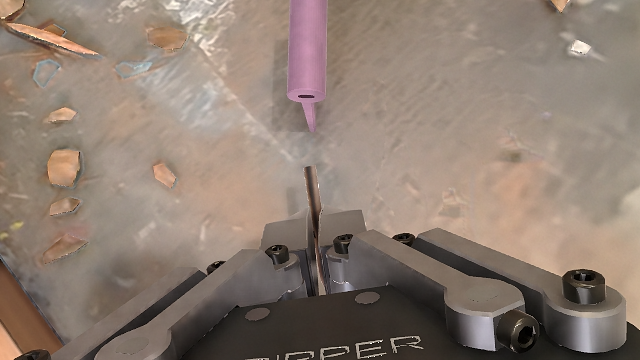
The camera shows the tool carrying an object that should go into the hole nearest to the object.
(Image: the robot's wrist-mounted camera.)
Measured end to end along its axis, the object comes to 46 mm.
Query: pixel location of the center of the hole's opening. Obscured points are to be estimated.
(306, 96)

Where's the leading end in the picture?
(309, 166)

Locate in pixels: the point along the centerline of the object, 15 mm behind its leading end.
(315, 206)

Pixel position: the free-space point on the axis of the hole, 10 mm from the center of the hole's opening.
(305, 122)

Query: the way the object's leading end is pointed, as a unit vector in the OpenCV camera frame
[-0.16, -0.97, 0.20]

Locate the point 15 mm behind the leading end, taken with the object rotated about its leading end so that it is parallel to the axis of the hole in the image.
(308, 207)

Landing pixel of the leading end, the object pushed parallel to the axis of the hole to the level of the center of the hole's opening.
(311, 96)

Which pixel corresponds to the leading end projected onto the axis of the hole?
(304, 166)

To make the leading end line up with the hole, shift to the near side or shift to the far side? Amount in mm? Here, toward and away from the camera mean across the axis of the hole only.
0.0 mm

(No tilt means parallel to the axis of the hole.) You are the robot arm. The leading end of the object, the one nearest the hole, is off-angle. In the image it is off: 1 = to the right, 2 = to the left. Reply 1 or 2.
2

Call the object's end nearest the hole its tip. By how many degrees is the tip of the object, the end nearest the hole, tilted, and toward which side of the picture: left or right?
10.0° to the left

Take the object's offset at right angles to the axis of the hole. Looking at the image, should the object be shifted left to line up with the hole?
Yes
